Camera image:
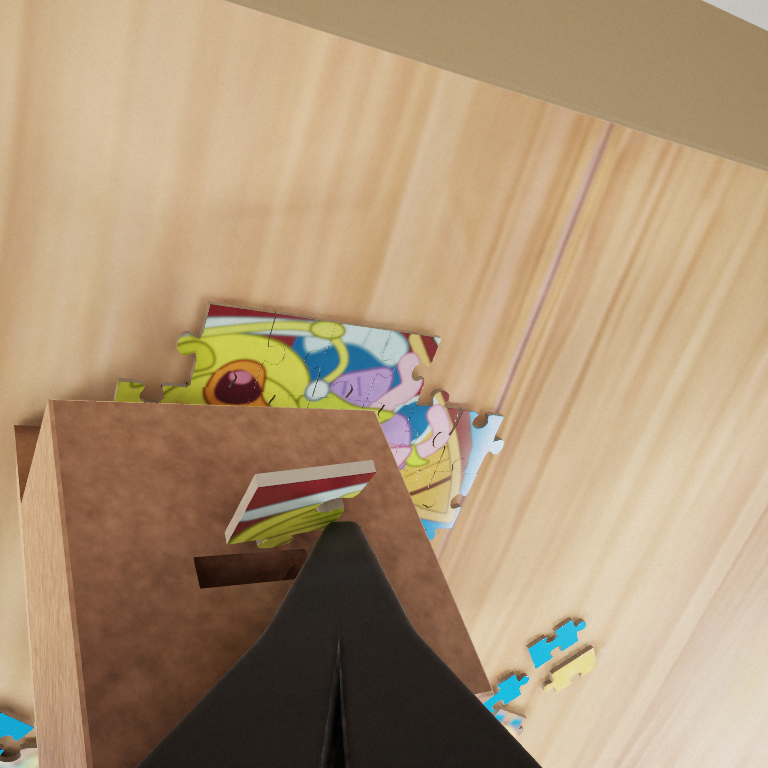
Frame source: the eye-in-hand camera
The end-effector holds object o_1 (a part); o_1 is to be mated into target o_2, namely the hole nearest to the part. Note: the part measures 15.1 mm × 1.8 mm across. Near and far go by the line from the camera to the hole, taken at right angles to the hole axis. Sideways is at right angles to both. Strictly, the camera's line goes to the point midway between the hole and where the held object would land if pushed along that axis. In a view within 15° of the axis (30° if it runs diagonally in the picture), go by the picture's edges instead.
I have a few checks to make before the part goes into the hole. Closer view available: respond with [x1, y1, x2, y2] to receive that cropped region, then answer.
[90, 410, 380, 700]
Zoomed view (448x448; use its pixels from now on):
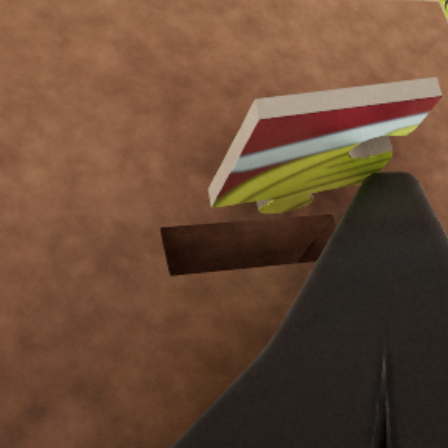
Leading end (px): (279, 203)
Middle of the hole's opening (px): (255, 243)
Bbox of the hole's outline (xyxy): [159, 214, 346, 276]
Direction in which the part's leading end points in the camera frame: [-0.34, 0.49, 0.80]
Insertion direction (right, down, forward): [-0.43, 0.66, 0.61]
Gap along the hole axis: 7 mm
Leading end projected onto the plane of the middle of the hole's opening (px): (253, 244)
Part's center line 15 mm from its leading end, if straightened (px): (338, 111)

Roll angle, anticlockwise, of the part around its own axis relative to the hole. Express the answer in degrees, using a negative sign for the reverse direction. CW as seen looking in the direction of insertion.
+1

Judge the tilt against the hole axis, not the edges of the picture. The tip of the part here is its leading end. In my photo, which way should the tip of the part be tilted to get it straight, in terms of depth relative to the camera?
Toward the camera

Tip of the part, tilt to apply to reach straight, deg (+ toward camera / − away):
16°
